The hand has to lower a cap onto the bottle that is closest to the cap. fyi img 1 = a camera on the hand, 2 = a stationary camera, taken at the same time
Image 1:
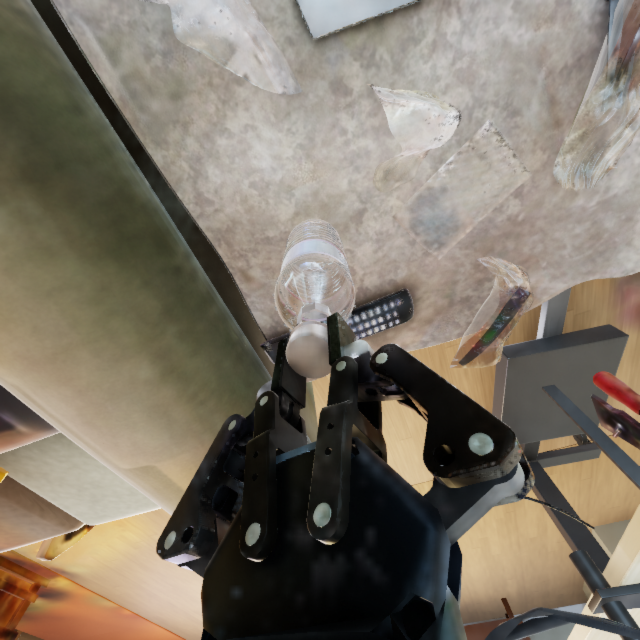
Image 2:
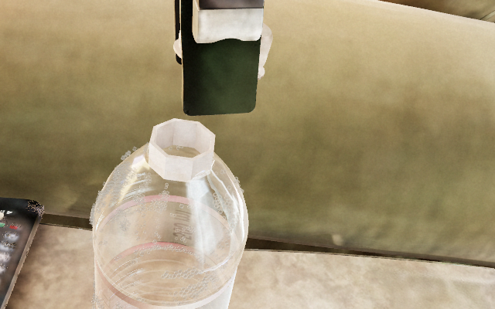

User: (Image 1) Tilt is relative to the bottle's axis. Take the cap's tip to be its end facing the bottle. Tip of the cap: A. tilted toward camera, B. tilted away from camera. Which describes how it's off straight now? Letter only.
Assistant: B
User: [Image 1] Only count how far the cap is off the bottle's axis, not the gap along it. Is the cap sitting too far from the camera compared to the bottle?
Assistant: No
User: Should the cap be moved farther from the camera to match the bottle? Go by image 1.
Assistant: Yes
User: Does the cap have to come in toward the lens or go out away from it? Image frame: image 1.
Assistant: out
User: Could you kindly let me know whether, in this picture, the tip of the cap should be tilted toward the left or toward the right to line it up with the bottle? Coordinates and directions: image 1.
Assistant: The tip should be tilted toward the left.
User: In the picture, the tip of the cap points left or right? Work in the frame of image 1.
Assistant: right
